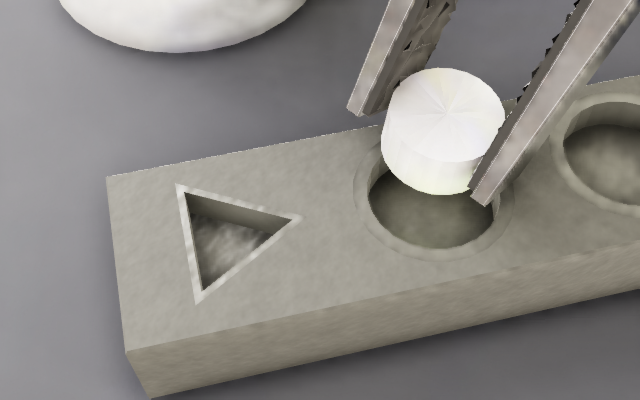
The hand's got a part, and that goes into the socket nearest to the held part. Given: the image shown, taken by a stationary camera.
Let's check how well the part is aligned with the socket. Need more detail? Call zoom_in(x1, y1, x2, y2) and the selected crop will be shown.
zoom_in(310, 70, 580, 340)
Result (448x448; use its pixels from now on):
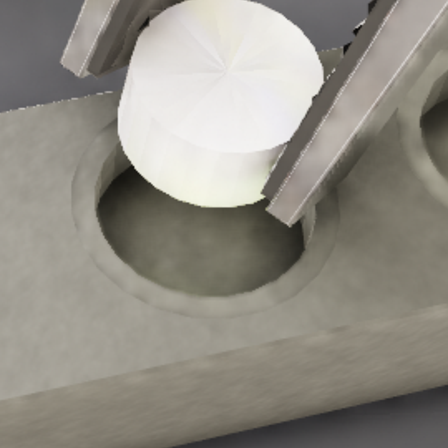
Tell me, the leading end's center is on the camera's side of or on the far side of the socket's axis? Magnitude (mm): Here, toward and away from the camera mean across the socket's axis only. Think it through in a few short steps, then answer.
Leading end at (208, 135), socket at (204, 200)
Gap along the axis ≈ 2.0 mm
Pushed straight in, it lands at (207, 142)
Its miss has a component of 57.6 px away from the camera
Scale that way ≈ 5.31 px/mm
Offset = 57.6 / 5.31 = 10.8 mm
Answer: 10.8 mm to the far side
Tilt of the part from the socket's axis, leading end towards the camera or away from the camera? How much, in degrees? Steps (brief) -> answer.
Leading end at (208, 135)
10 mm back along its center line: (220, 97)
If it were straight, that would be at (216, 95)
The difference has a component of 1.5 px towards the camera
At about 5.3 px/mm, that's 1.5 / 5.3 = 0.3 mm
Its top leans asin(0.3 / 10) = 2° that way, so its leading end points away from the camera
Answer: 2° away
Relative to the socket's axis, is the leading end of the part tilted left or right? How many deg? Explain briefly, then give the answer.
Leading end at (208, 135)
10 mm back along its center line: (220, 97)
If it were straight, that would be at (216, 95)
The difference has a component of 4.1 px right
At about 6.79 px/mm, that's 4.1 / 6.79 = 0.6 mm
Its top leans asin(0.6 / 10) = 3° that way, so its leading end points left
Answer: 3° left
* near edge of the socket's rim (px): (186, 294)
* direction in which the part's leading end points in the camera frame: [-0.05, 0.51, 0.86]
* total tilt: 4°
